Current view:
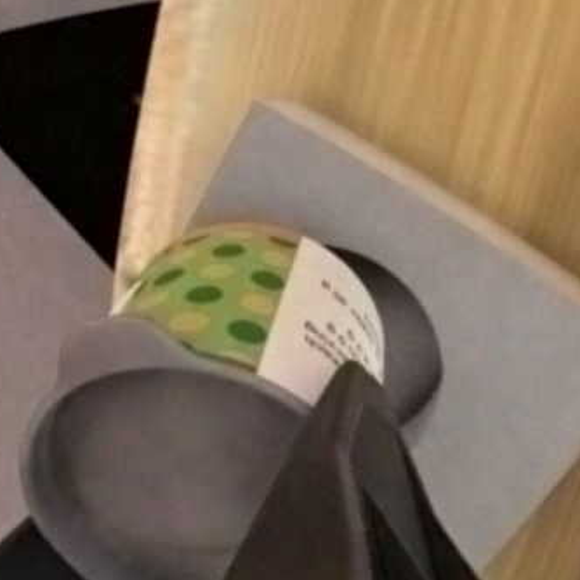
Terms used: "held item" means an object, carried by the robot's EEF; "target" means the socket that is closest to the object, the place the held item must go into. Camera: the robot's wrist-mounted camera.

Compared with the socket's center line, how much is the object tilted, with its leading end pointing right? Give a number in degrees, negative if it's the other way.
-5
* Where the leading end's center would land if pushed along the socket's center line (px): [269, 327]
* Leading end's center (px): [251, 344]
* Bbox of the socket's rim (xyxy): [194, 244, 442, 484]
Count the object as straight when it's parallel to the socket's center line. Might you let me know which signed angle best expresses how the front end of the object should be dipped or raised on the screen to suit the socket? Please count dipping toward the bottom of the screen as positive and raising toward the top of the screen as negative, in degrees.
+14°
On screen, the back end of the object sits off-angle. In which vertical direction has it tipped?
Down
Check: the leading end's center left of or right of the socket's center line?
Left
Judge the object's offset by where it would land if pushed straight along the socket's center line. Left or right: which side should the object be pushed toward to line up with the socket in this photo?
right
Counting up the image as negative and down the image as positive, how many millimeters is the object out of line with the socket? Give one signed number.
-10.7 mm
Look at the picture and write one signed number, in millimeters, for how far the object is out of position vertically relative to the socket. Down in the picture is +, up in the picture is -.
-10.7 mm
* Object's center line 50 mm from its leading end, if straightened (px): [165, 430]
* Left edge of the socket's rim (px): [194, 364]
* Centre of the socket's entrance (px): [313, 371]
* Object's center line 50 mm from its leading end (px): [199, 493]
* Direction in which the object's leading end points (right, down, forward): [0.10, -0.64, 0.76]
